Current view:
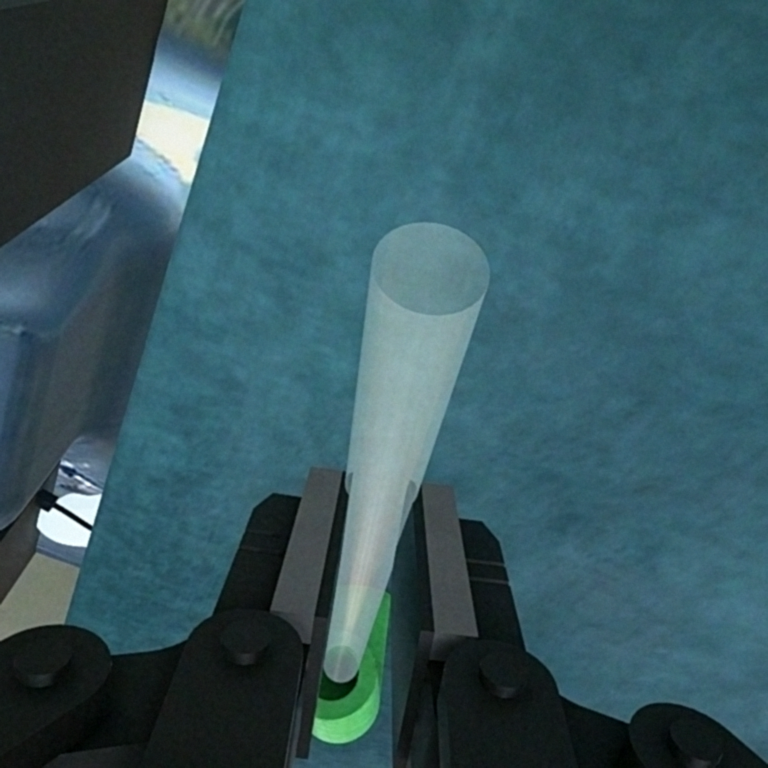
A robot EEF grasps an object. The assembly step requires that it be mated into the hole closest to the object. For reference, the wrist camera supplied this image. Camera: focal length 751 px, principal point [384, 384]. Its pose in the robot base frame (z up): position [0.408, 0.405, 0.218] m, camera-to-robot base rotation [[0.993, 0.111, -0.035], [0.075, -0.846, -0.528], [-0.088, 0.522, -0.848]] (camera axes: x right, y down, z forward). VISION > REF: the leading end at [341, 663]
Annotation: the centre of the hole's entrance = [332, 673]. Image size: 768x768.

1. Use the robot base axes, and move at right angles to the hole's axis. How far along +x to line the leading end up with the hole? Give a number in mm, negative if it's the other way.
-3

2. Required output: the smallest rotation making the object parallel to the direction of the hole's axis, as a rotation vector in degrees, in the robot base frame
[-5, -3, 7]

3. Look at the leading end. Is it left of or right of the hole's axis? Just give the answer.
right

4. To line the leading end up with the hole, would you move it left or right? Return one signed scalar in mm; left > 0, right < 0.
+3

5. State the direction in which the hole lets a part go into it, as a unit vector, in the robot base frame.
[0.06, -0.93, -0.36]

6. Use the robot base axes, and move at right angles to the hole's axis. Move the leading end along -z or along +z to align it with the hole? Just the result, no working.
+z

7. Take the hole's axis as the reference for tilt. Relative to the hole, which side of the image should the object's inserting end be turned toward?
Right

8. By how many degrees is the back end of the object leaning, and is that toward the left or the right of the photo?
5°, toward the right.

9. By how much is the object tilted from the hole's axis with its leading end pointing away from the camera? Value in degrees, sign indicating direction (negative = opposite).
+8

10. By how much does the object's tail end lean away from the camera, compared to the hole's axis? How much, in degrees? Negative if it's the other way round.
-8

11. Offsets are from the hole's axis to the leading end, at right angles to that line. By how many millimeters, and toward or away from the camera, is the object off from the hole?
1 mm away from the camera.

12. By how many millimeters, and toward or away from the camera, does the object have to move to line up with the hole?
1 mm toward the camera.

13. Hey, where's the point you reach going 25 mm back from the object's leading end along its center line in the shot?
[345, 646]

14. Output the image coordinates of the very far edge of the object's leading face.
[337, 645]

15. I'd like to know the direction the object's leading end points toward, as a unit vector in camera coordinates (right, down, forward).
[-0.09, 0.51, 0.85]

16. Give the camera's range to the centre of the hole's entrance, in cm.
25.1 cm

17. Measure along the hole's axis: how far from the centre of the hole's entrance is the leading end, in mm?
4 mm

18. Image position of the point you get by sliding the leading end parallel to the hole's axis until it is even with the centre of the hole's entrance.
[342, 667]
